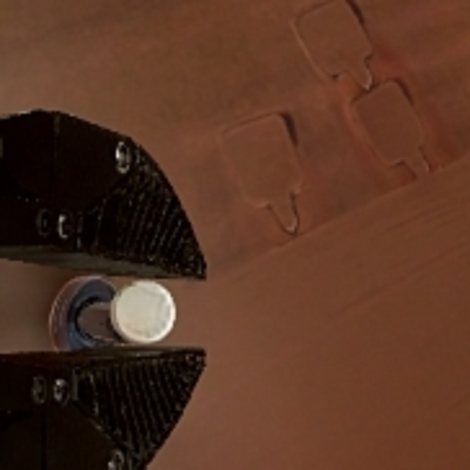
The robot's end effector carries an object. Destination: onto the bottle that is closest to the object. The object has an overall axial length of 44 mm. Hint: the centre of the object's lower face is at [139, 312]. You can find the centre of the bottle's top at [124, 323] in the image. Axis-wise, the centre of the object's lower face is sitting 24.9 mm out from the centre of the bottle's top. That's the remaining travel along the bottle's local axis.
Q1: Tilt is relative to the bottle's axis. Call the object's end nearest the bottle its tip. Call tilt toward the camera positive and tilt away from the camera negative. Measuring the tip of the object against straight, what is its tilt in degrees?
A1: -15°
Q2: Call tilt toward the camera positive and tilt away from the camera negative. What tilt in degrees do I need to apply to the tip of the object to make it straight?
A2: +15°
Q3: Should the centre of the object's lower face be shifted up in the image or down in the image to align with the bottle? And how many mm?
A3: Down, 3.8 mm
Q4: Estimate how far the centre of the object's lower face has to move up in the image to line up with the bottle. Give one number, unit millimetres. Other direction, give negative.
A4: -3.8
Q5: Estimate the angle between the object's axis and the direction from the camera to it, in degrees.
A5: 2°
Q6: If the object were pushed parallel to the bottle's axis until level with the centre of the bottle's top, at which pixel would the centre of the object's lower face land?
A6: [117, 311]
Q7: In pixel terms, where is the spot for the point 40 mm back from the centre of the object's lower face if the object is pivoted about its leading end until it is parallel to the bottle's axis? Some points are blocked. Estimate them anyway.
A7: [185, 315]
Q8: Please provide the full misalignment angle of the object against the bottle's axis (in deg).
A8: 15°
